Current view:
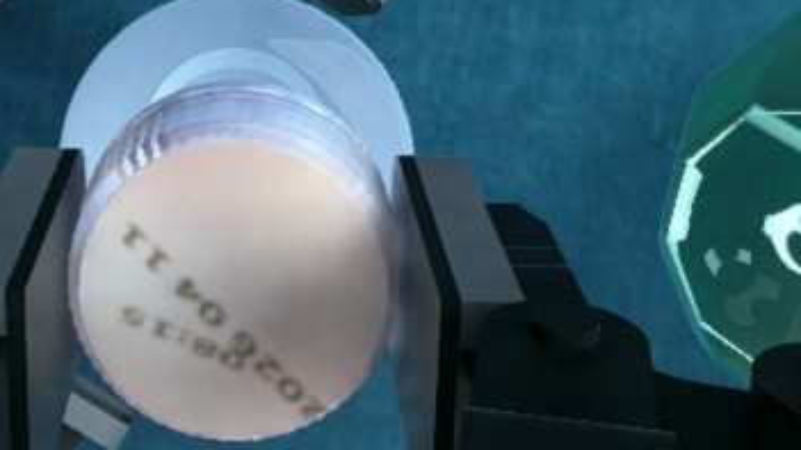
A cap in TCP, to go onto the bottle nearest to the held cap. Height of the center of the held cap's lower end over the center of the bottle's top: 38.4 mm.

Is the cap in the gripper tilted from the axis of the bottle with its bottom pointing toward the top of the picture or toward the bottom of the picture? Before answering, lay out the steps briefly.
Bottom at (236, 231)
10 mm back along its center line: (235, 261)
If it were straight, that would be at (237, 222)
The difference has a component of 37.8 px toward the bottom of the picture
At about 10.1 px/mm, that's 37.8 / 10.1 = 3.7 mm
Its back end leans asin(3.7 / 10) = 22° that way, so its bottom points toward the top of the picture
Final answer: Up
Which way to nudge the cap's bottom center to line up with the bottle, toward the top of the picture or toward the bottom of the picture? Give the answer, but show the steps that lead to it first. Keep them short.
Bottom at (236, 231), bottle at (235, 138)
Gap along the axis ≈ 38.4 mm
Pushed straight on, it lands at (232, 257)
Its miss has a component of 118.5 px toward the bottom of the picture
Scale that way ≈ 7.51 px/mm
Offset = 118.5 / 7.51 = 15.8 mm
Final answer: Up
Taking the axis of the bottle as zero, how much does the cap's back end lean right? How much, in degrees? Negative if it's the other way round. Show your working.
Bottom at (236, 231)
10 mm back along its center line: (235, 261)
If it were straight, that would be at (237, 222)
The difference has a component of 2.5 px left
At about 10.04 px/mm, that's 2.5 / 10.04 = 0.2 mm
Its back end leans asin(0.2 / 10) = 1° that way, so its bottom points right
Final answer: -1
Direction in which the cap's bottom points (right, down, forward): [0.05, -0.16, 0.99]
